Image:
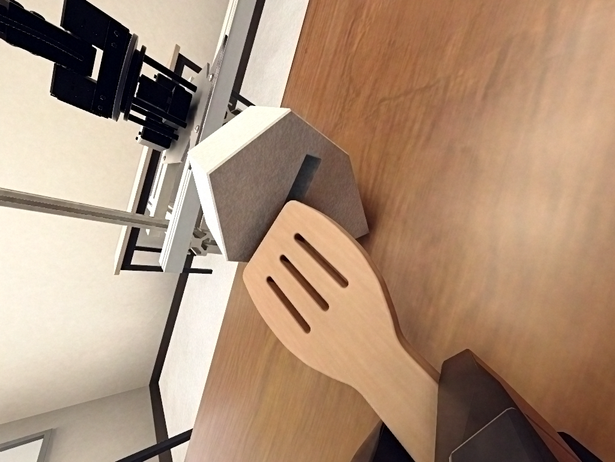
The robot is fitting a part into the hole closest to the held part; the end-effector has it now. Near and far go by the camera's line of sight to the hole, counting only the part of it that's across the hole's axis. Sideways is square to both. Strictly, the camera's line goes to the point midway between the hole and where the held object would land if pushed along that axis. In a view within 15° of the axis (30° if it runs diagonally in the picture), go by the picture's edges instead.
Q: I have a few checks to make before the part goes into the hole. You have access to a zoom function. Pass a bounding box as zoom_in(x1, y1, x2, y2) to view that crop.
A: zoom_in(130, 102, 490, 462)
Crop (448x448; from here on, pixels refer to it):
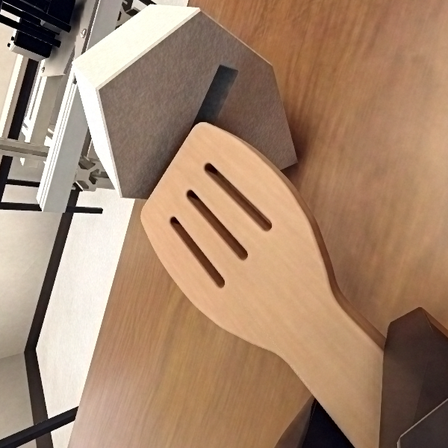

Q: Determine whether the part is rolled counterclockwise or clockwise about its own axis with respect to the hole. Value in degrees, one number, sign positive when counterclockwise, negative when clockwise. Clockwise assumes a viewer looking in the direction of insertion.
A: -4.0

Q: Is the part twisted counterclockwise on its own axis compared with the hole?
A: No

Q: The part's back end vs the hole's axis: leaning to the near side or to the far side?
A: Far side

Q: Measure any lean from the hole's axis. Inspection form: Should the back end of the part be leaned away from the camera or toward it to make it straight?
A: The back end should be leaned 14.3° toward the camera.

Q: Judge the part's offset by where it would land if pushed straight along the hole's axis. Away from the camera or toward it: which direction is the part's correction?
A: Away from the camera.

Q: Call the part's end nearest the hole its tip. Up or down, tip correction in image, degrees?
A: Down 2.9°

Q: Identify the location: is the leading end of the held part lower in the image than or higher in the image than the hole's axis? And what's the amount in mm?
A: Lower, 16.4 mm

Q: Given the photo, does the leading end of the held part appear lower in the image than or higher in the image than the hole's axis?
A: Lower

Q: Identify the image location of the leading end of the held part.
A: (173, 169)

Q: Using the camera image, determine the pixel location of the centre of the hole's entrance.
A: (202, 127)

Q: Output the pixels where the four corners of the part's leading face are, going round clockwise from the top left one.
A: (197, 119), (211, 124), (154, 212), (137, 213)

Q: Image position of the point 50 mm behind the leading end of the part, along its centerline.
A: (297, 307)

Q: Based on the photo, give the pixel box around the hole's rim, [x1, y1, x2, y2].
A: [166, 59, 239, 184]

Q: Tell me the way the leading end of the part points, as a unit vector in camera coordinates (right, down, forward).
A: [-0.64, -0.59, 0.50]

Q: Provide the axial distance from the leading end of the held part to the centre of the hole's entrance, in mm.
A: 4.7 mm

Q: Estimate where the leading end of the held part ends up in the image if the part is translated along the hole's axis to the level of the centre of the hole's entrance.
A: (167, 163)
